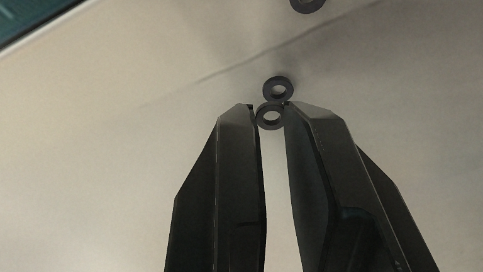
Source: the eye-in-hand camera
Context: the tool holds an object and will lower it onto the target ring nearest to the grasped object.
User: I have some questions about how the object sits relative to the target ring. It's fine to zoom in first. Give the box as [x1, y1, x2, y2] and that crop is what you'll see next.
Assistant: [200, 50, 300, 150]
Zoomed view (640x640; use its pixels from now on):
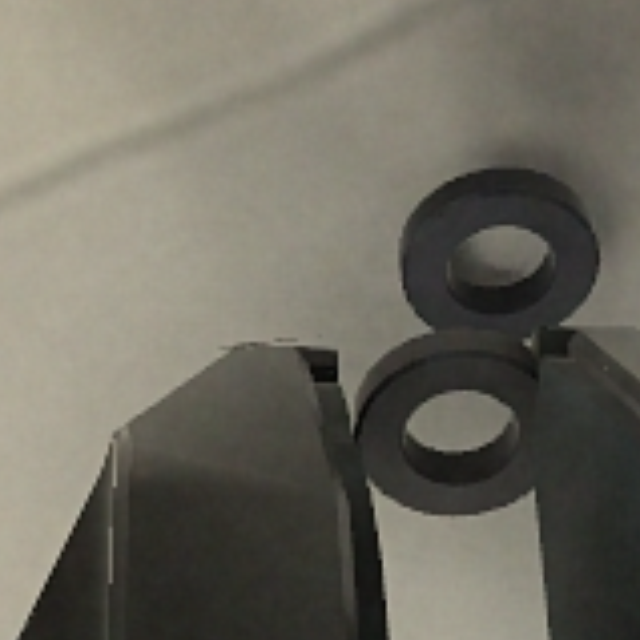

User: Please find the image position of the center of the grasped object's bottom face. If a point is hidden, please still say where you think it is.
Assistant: (457,409)

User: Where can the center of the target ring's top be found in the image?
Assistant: (500,271)

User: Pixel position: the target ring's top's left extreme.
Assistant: (401,288)

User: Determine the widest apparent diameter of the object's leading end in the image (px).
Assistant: 212

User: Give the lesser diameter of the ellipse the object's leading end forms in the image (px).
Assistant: 165

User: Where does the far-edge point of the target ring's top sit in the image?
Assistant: (512,347)

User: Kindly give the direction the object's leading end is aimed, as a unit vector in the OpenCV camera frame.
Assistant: [-0.02, -0.66, 0.75]

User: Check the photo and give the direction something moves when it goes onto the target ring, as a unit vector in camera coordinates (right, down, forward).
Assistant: [-0.04, -0.70, 0.71]

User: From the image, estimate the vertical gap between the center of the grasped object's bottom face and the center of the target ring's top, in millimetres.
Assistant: 9

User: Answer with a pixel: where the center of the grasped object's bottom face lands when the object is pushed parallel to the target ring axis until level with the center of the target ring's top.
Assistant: (438,283)

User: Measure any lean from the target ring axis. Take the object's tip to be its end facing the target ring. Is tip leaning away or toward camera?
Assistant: away
